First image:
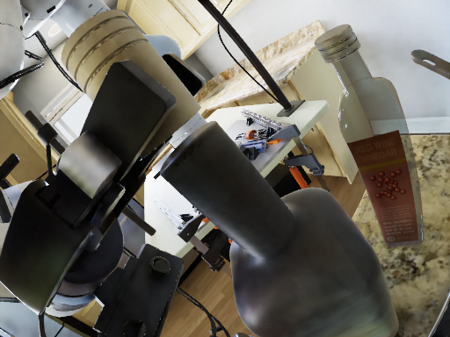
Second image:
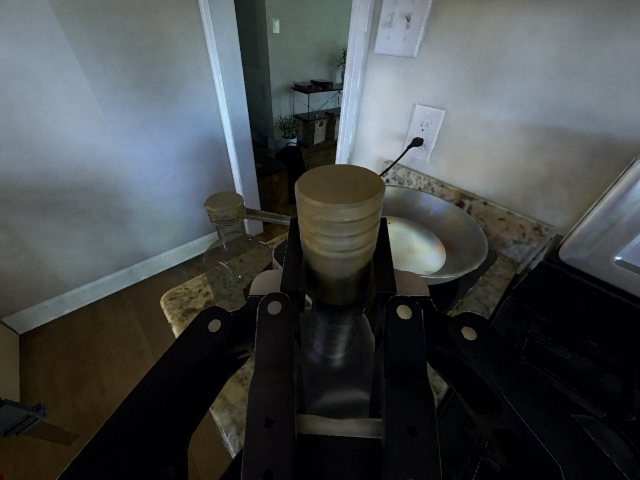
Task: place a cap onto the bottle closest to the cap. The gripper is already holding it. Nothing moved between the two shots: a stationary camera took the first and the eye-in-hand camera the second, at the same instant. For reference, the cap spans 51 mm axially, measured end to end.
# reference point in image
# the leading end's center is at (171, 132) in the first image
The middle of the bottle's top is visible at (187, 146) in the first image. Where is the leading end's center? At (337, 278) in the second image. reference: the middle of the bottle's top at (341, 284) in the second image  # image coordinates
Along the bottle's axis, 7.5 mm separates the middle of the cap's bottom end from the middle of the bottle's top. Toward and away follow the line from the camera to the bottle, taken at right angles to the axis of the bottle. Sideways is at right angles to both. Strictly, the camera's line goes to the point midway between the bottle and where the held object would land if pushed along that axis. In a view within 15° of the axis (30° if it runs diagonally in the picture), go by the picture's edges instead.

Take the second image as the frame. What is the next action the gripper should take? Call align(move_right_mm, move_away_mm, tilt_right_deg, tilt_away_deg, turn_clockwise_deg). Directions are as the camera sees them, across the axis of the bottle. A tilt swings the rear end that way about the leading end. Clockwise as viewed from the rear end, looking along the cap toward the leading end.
align(2.5, 2.8, 5, 1, 0)
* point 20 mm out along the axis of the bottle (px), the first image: (150, 107)
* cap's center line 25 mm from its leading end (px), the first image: (130, 83)
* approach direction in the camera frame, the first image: [0.62, 0.68, 0.39]
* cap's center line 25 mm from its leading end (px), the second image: (338, 239)
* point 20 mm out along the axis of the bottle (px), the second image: (346, 257)
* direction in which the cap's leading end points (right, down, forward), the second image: [0.03, 0.76, 0.65]
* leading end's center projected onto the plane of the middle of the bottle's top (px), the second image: (335, 288)
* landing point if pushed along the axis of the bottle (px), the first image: (184, 146)
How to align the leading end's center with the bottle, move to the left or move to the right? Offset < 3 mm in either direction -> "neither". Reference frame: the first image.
neither
